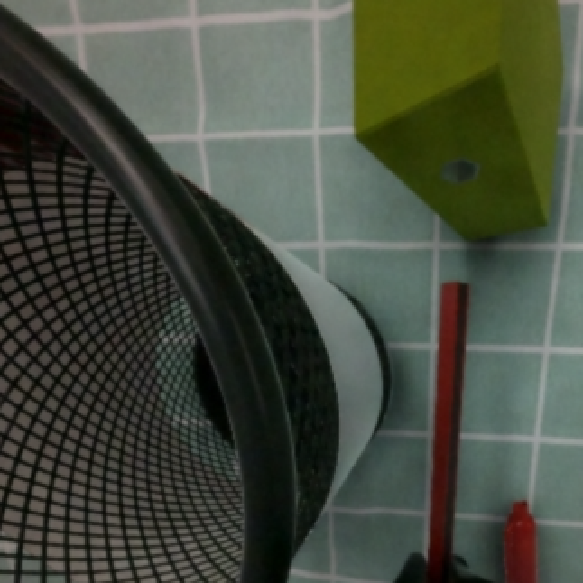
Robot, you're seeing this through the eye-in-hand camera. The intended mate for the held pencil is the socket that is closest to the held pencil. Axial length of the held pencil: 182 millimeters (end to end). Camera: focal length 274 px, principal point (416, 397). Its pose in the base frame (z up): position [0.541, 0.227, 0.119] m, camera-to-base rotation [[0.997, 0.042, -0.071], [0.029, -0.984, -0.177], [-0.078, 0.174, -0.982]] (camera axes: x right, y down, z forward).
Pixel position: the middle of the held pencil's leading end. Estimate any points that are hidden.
(454, 285)
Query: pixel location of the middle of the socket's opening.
(459, 172)
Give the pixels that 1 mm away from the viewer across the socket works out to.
2.6
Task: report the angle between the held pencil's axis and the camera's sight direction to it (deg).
78
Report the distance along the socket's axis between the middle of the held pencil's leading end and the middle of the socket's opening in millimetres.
26.3 mm
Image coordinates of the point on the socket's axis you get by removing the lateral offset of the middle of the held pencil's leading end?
(454, 286)
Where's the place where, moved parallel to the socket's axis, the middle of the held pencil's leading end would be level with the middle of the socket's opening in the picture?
(460, 167)
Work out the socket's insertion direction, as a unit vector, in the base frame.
[0.00, 1.00, 0.00]
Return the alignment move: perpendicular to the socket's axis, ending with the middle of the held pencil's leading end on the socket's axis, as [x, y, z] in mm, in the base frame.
[-0.1, 0.0, -1.6]
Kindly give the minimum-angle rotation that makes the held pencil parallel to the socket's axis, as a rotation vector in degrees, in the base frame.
[0, 0, 0]
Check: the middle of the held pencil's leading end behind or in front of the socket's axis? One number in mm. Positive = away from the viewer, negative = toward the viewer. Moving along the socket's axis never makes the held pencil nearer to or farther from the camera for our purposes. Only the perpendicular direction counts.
-1.6
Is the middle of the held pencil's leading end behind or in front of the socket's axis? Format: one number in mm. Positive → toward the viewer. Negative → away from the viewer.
1.6
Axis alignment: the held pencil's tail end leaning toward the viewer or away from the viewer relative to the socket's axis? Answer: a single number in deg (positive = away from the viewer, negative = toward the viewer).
0
